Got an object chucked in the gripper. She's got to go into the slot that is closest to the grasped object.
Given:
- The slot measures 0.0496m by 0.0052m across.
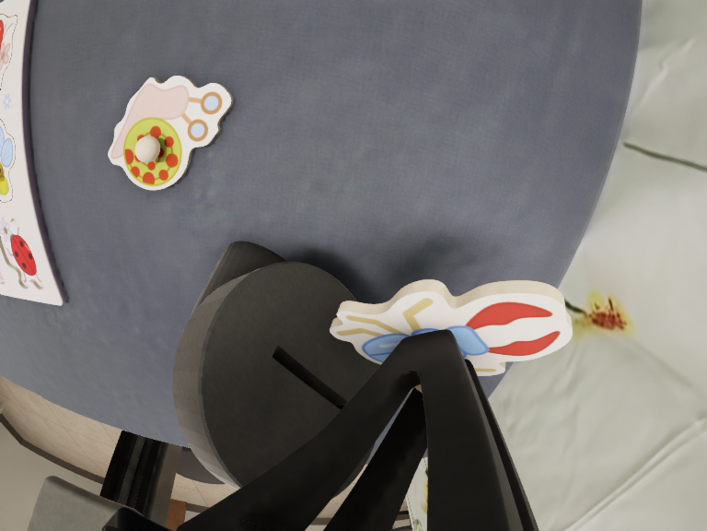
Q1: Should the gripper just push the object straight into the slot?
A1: No. Swing the object's rear end 9 degrees further from the camera, pivoting on its leading end. Turn it 4 degrees clockwise, as seen from its rear end. Move the object 11.4 mm toward the bottom of the picture and 2.8 mm further from the camera. Then guide it straight in.
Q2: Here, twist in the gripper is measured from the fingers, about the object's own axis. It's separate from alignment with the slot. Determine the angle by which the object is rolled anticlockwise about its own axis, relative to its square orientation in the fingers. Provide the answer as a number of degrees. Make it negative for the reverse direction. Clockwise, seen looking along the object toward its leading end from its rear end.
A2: 9
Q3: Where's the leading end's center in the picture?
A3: [363, 352]
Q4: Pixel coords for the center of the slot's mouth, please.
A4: [317, 385]
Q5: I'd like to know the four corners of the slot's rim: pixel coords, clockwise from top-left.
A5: [277, 344], [353, 406], [350, 416], [272, 357]
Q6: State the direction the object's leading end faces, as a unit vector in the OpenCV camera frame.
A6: [-0.69, 0.28, 0.67]
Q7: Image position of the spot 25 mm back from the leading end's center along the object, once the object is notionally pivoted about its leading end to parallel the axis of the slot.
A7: [431, 342]
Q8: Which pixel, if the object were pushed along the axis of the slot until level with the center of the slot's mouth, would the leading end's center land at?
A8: [311, 357]
